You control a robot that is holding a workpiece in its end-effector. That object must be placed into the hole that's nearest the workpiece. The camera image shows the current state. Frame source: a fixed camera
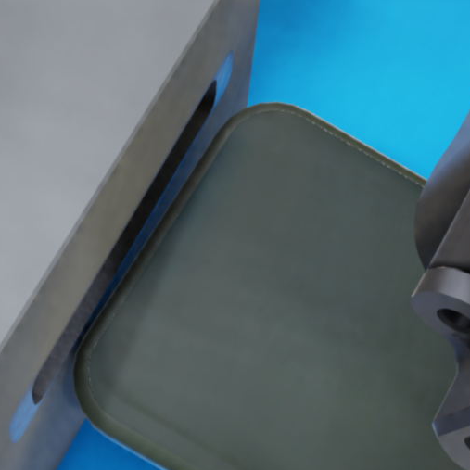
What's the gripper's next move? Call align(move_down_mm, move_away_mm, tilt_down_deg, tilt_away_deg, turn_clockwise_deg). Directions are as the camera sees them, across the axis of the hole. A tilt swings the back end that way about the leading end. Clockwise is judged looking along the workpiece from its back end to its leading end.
align(1.3, -2.7, -7, -3, 10)
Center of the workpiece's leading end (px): (152, 234)
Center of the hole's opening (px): (131, 232)
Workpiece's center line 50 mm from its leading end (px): (361, 355)
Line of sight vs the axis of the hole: 76°
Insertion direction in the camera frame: [-0.91, -0.40, 0.06]
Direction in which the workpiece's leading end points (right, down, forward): [-0.86, -0.50, 0.00]
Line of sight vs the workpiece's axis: 80°
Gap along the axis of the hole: 3.6 mm
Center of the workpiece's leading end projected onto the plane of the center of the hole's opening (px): (136, 227)
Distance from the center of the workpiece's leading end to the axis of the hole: 3.0 mm
